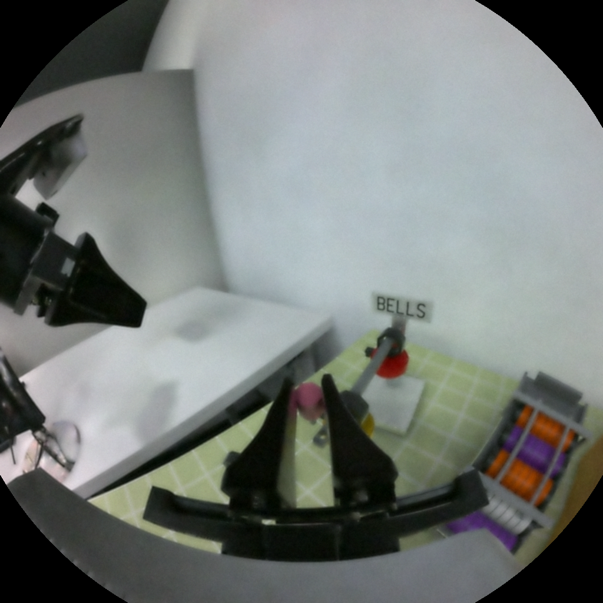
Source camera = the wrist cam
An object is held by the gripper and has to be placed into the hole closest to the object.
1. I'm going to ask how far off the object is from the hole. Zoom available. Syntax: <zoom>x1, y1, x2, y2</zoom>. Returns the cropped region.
<zoom>270, 370, 370, 470</zoom>
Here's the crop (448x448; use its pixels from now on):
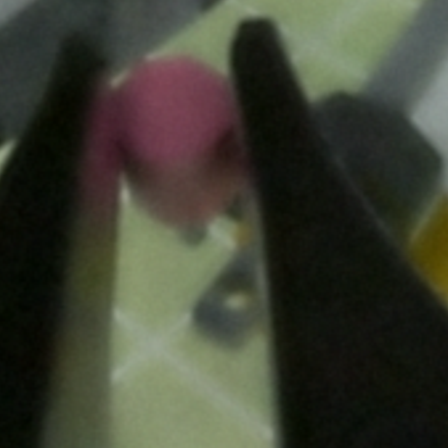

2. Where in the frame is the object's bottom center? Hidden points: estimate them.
[194, 242]

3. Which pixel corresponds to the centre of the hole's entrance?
[237, 290]

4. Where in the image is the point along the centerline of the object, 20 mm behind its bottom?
[186, 194]

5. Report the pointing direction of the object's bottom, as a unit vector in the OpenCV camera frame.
[0.10, 0.77, 0.63]

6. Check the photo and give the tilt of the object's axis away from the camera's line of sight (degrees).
21

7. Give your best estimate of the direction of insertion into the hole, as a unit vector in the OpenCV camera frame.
[0.13, 0.90, 0.42]

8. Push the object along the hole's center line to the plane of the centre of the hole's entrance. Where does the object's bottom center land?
[196, 251]

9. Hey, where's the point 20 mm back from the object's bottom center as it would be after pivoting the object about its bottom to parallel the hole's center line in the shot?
[181, 166]

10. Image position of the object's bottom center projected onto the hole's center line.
[236, 281]

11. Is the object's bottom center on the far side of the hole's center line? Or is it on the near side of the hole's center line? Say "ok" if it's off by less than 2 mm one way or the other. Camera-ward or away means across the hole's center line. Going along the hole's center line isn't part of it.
far side

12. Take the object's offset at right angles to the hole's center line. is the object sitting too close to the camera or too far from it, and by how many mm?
too far from the camera, 8.9 mm

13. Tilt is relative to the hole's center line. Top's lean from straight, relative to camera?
15° toward the camera.
